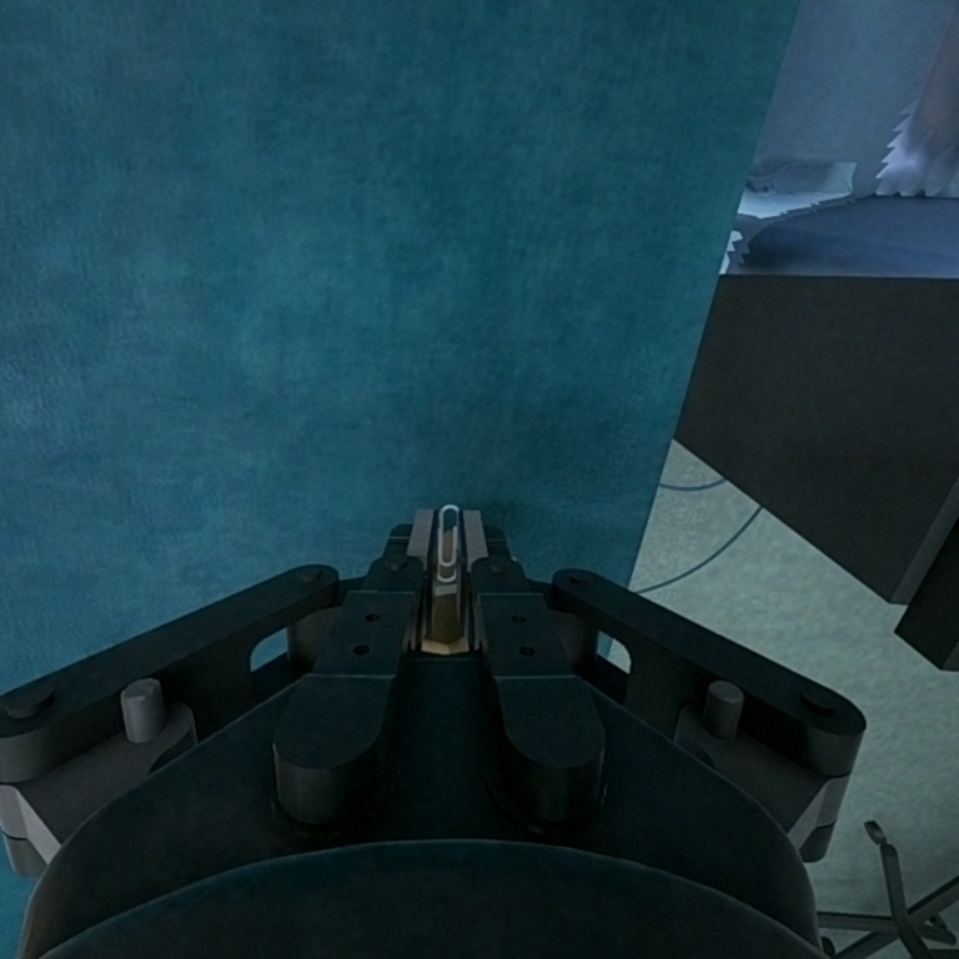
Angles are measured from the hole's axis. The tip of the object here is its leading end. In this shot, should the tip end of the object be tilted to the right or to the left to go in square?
It should be tilted to the right.

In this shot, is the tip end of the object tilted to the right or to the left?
It's tilted to the left.

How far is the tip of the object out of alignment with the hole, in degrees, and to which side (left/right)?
11 degrees, left

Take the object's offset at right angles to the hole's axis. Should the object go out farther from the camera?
No
